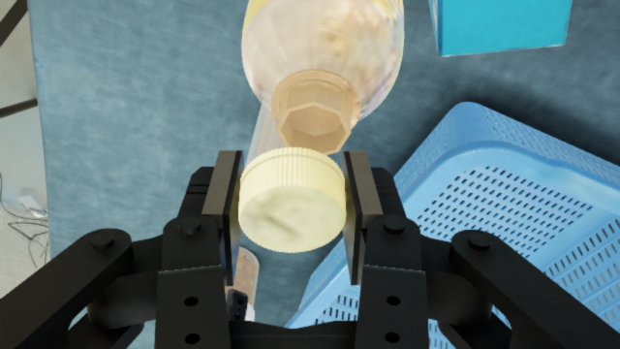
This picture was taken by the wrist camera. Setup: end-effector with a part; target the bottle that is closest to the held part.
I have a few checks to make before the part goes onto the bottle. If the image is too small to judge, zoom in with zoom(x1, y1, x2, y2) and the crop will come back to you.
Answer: zoom(190, 40, 430, 280)
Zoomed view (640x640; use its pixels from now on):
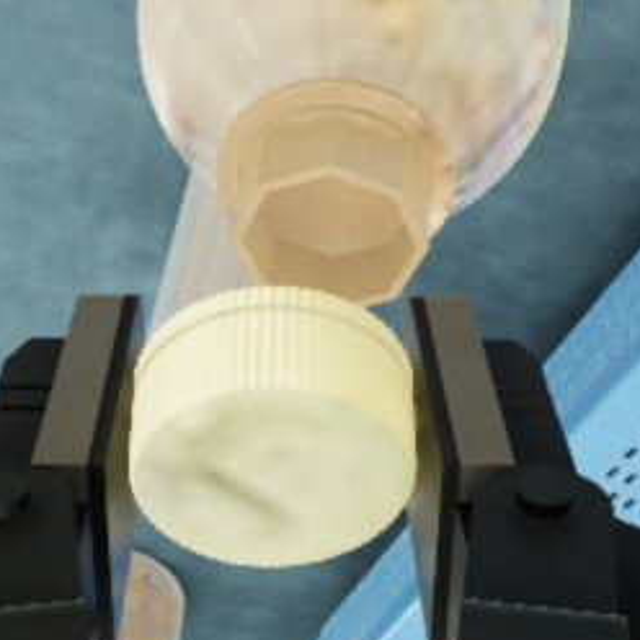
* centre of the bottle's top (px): [329, 244]
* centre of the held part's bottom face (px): [273, 387]
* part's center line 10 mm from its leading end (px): [274, 456]
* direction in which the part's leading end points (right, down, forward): [-0.03, -0.71, 0.70]
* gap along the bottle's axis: 0.0308 m
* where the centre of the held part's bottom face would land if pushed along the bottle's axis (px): [292, 206]
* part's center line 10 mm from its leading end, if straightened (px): [266, 456]
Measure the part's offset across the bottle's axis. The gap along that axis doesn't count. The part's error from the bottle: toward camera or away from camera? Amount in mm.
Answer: Toward camera, 5.7 mm.
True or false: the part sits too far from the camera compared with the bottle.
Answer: False
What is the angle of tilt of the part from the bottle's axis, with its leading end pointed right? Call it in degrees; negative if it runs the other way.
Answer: -5
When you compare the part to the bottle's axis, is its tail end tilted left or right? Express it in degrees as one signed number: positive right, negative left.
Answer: +5
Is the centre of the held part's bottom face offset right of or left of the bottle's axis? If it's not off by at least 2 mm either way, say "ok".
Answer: left
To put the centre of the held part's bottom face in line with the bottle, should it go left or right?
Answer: right
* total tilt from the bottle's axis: 5°
